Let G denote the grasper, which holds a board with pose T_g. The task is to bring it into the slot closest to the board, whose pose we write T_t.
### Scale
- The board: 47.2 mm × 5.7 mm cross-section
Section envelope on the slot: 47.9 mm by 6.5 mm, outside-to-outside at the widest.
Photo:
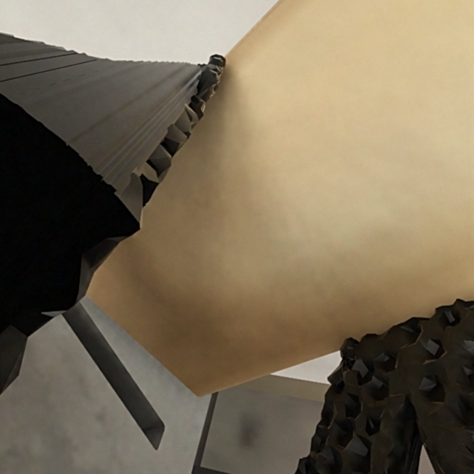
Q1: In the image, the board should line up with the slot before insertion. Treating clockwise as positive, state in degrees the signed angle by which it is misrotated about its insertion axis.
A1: -7°

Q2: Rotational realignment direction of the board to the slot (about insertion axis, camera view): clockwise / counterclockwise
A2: clockwise

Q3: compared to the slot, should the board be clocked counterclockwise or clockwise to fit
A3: clockwise

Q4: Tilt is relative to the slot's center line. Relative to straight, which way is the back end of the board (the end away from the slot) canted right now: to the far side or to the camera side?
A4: Camera side

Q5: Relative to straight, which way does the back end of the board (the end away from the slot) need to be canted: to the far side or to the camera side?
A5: Far side

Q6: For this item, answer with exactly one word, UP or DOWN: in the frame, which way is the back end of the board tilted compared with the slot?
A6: UP

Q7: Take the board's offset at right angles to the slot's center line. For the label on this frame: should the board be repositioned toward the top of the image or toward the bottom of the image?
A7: Bottom
